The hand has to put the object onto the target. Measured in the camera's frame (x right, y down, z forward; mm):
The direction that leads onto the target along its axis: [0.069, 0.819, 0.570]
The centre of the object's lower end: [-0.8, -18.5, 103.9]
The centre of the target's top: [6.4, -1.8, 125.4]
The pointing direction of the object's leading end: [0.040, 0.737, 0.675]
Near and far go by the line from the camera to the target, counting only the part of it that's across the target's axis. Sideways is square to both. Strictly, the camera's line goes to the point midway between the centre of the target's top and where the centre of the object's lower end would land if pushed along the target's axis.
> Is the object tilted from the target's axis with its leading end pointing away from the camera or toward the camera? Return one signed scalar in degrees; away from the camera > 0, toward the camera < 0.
7.7

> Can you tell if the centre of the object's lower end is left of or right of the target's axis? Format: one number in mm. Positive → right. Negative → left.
-5

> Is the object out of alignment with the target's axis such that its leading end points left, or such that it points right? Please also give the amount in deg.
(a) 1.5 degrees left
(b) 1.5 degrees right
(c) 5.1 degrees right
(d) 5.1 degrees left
a

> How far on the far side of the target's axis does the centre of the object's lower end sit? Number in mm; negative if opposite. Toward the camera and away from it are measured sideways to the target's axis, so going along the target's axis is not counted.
-8
